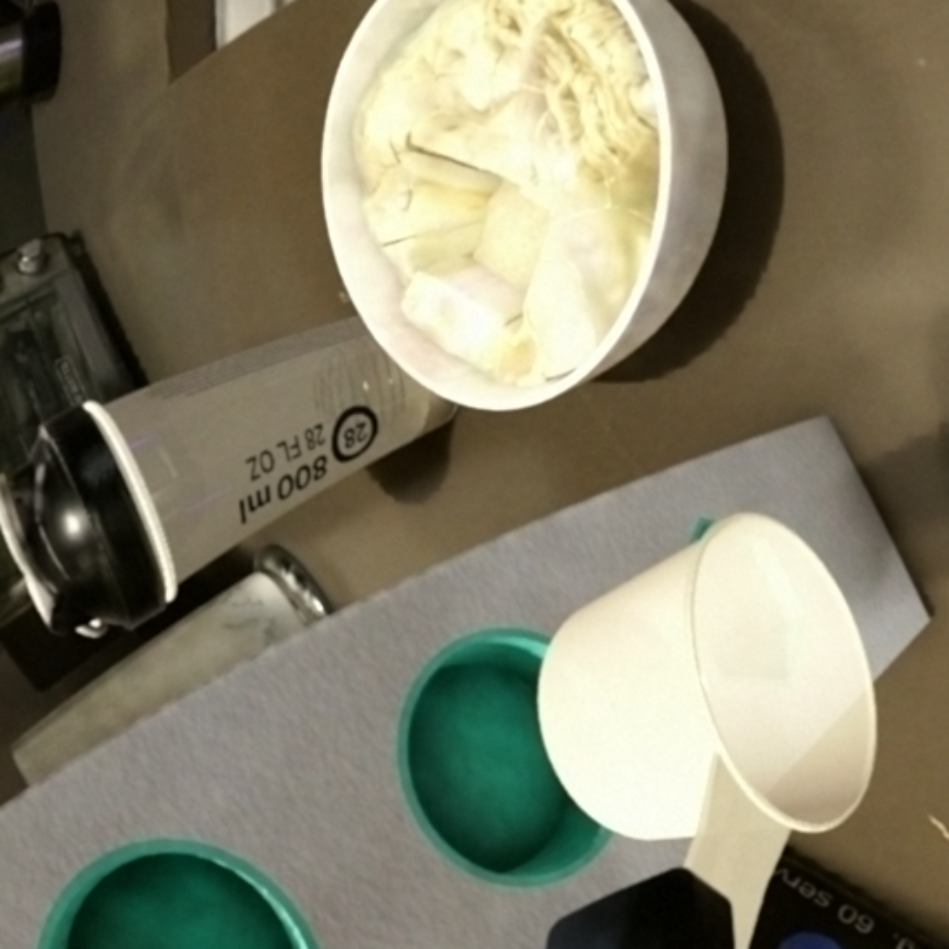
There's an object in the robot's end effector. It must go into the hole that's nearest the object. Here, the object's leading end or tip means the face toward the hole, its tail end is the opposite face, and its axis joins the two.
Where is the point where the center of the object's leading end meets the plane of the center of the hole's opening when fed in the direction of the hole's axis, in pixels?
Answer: [578, 736]
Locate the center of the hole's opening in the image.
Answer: [522, 754]
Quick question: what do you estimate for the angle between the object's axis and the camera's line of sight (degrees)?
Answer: 46
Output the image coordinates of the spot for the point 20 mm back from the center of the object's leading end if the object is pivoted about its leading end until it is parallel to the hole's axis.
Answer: [702, 696]
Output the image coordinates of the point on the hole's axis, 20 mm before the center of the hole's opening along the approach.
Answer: [575, 738]
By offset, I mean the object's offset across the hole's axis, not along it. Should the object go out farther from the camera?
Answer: No
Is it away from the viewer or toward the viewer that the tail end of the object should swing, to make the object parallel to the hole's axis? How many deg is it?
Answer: 9° toward
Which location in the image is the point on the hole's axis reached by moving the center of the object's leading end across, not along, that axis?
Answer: [572, 739]
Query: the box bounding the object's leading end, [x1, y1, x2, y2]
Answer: [534, 605, 708, 838]
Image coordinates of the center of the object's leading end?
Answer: [631, 719]
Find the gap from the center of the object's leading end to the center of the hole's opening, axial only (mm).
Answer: 18.9
